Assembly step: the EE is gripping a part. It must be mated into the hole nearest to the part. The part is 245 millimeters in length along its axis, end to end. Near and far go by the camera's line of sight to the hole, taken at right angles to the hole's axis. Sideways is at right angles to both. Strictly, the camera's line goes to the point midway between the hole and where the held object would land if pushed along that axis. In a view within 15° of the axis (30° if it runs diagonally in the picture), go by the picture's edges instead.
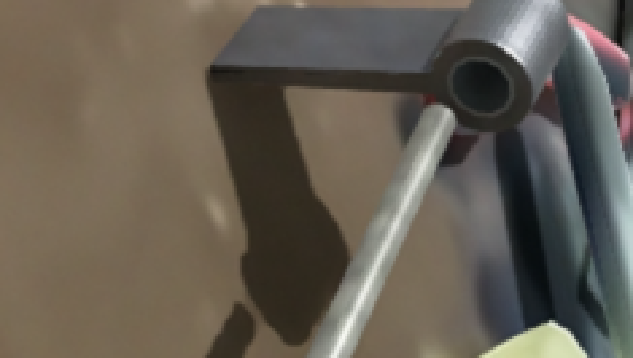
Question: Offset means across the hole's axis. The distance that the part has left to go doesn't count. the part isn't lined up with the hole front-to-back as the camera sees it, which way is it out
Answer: back, away from the camera
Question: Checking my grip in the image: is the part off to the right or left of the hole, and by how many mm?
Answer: Left, 3 mm
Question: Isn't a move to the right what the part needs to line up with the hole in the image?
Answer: Yes
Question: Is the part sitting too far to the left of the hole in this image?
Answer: Yes
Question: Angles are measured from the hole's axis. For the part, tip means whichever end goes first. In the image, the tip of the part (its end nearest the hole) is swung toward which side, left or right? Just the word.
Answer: left
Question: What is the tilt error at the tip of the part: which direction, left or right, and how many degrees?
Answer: Left, 4°
